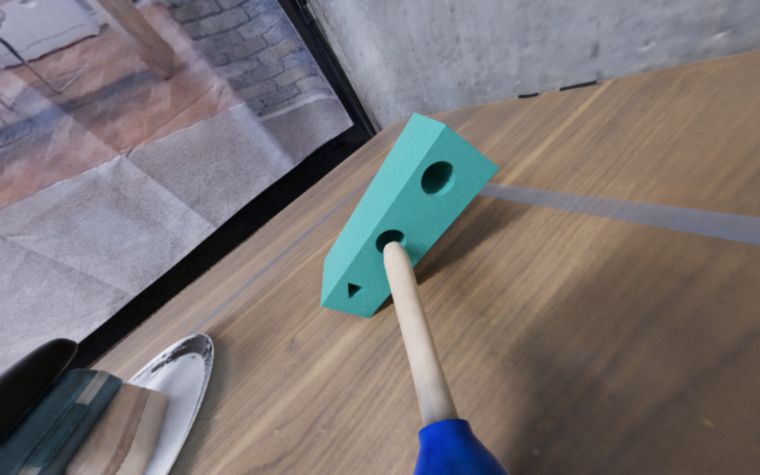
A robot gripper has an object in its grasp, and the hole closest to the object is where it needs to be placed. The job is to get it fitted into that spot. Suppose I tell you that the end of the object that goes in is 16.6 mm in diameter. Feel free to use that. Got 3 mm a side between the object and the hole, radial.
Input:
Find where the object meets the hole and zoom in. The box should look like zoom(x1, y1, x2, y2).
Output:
zoom(320, 210, 440, 330)
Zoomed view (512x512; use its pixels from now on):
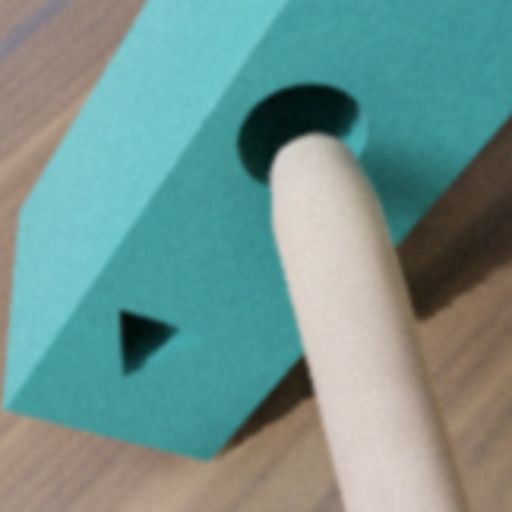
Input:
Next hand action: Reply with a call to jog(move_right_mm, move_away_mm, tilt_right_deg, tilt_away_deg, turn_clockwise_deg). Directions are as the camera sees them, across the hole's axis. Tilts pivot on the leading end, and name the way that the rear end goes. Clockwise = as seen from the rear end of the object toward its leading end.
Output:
jog(-0.2, -0.1, 1, 2, 0)
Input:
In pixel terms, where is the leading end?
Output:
(311, 160)
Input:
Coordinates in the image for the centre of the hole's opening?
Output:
(302, 139)
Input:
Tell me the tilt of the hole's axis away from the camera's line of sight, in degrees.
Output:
38.0°
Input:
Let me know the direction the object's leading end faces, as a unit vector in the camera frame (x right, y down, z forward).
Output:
[-0.12, -0.55, 0.83]
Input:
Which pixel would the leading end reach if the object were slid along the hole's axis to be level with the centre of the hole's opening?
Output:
(304, 139)
